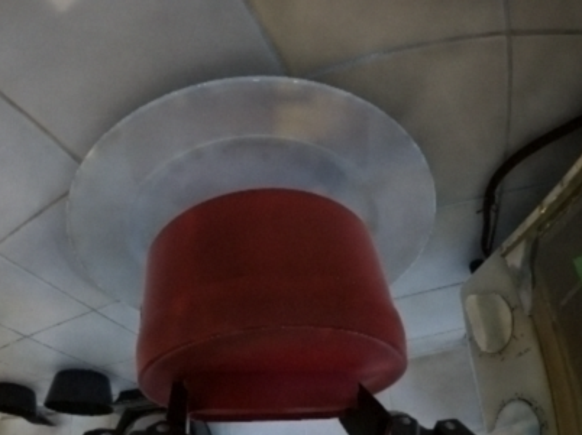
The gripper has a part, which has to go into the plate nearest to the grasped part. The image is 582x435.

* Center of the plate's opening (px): (254, 249)
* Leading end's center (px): (261, 274)
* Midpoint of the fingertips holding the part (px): (265, 393)
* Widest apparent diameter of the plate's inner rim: 355 px
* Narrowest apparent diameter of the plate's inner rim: 235 px
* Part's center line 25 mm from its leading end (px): (265, 316)
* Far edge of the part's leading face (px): (265, 326)
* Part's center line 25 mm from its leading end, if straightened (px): (265, 317)
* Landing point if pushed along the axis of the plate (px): (258, 239)
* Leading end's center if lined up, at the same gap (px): (257, 284)

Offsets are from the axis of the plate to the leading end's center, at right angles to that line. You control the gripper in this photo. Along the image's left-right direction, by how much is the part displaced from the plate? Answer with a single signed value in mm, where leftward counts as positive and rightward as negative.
-2 mm

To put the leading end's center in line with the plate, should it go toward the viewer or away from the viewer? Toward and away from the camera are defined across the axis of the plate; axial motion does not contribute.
Away

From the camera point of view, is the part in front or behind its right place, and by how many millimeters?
In front, 9 mm

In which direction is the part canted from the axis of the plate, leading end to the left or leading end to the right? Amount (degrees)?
1° left

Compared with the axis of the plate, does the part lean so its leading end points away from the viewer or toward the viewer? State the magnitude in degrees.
1° away
